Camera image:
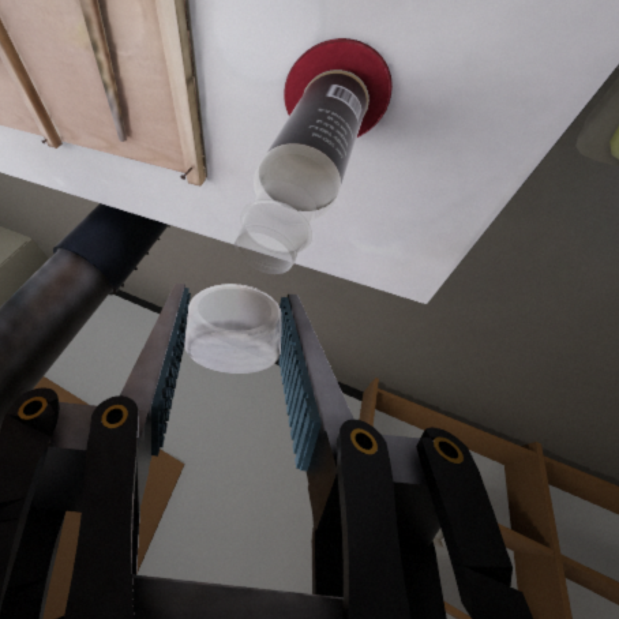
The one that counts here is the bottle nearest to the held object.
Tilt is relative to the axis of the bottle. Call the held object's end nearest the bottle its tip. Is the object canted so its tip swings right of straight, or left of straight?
Left
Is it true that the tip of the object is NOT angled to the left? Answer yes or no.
no
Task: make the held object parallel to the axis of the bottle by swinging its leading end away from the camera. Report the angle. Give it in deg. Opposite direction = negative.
-11
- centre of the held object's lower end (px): (234, 311)
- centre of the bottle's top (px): (264, 250)
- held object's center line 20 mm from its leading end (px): (231, 353)
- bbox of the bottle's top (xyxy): [235, 227, 295, 270]
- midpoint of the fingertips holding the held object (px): (233, 312)
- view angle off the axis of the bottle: 54 deg
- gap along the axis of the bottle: 37.8 mm
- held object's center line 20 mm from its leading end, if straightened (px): (215, 351)
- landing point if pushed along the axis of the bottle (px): (262, 251)
